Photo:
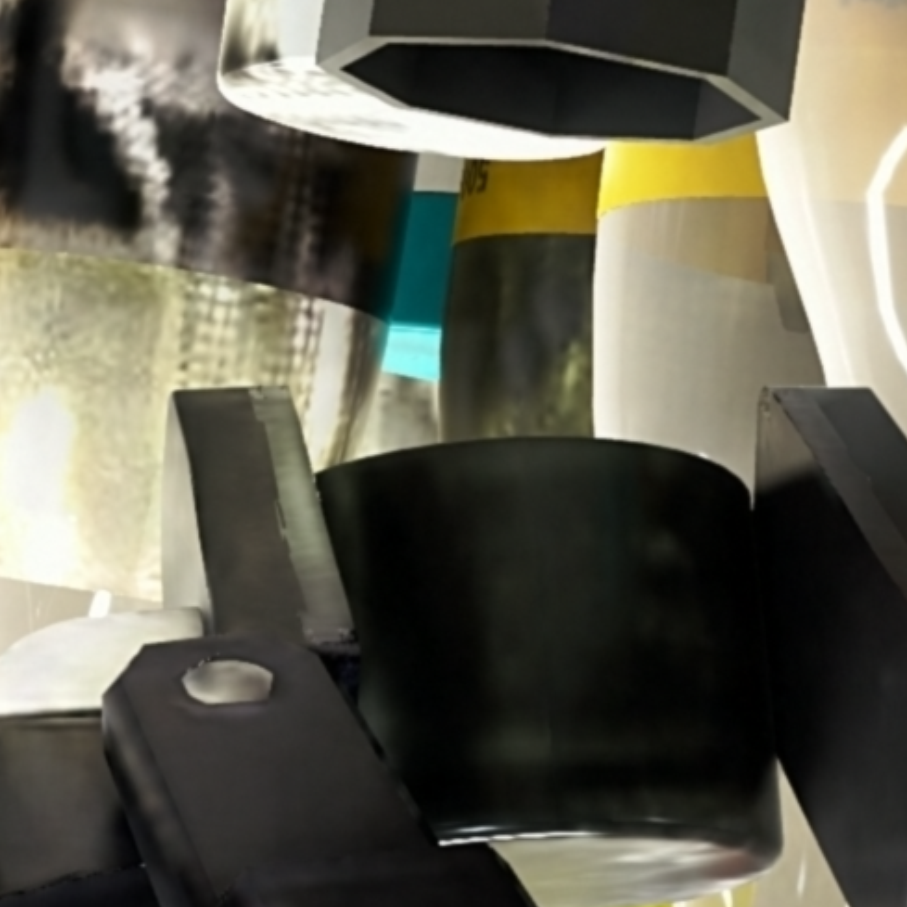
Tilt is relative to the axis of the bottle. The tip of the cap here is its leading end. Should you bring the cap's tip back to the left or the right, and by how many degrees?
The right, 12°
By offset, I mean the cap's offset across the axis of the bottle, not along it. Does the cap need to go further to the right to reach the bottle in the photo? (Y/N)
N
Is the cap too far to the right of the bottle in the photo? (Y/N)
Y
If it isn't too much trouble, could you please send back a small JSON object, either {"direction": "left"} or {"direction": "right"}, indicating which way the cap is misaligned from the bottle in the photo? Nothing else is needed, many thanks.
{"direction": "right"}
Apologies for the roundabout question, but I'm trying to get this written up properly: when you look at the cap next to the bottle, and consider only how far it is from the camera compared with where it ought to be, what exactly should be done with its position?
Move it closer to the camera
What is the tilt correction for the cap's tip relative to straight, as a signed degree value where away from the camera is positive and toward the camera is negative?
-14°
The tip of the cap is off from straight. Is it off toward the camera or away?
away
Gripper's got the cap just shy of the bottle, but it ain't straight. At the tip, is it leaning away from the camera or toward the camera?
Away
